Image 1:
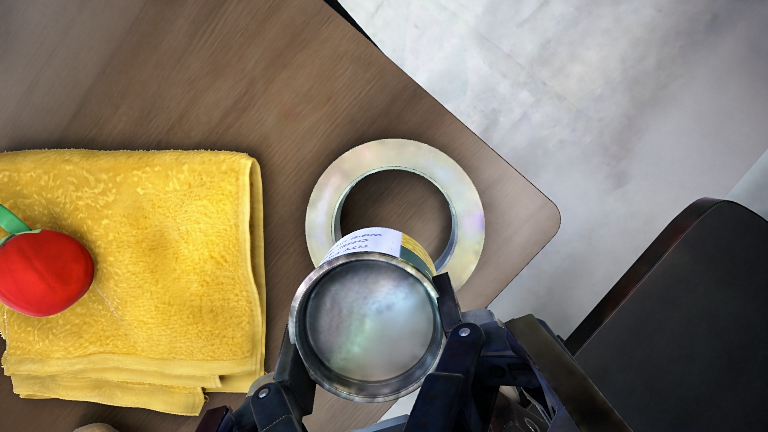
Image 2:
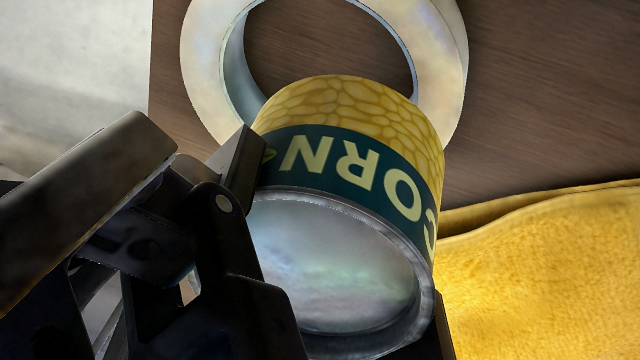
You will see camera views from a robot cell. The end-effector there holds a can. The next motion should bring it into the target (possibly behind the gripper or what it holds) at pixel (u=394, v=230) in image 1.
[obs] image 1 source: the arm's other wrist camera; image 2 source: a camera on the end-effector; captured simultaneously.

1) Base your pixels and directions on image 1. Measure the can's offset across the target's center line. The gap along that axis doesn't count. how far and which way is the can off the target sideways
7.1 mm left
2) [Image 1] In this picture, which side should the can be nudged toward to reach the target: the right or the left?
It should be nudged toward the right.
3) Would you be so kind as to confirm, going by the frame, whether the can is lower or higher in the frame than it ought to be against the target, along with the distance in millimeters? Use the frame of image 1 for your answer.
Lower, 20.7 mm
